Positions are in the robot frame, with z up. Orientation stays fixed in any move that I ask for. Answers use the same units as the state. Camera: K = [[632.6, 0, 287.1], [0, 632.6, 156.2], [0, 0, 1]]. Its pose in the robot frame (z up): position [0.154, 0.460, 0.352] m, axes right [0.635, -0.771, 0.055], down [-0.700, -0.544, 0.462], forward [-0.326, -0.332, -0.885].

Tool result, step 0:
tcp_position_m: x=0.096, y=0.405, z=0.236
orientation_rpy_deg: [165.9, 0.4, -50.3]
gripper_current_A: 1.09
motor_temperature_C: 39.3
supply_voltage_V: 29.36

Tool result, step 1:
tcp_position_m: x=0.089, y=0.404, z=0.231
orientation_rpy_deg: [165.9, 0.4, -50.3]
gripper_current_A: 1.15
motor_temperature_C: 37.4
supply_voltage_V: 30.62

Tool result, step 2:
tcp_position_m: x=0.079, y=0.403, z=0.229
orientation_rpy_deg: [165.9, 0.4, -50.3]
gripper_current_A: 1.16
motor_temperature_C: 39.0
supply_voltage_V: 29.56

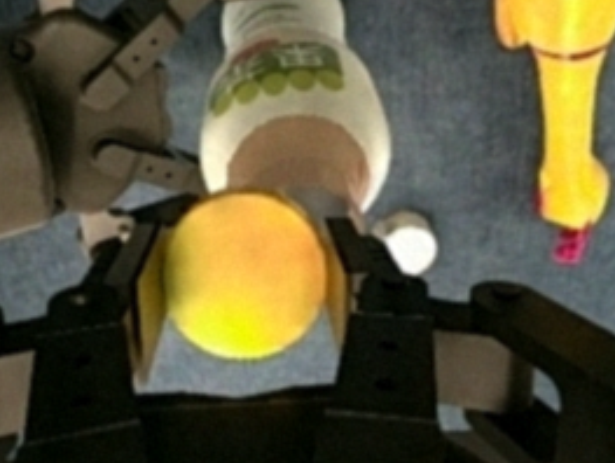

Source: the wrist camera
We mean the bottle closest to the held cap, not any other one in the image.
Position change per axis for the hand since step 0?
x=-0.017, y=-0.002, z=-0.007

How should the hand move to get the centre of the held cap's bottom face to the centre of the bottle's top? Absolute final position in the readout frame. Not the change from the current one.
x=0.090, y=0.392, z=0.219

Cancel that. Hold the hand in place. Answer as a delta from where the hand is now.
x=0.000, y=0.000, z=0.000
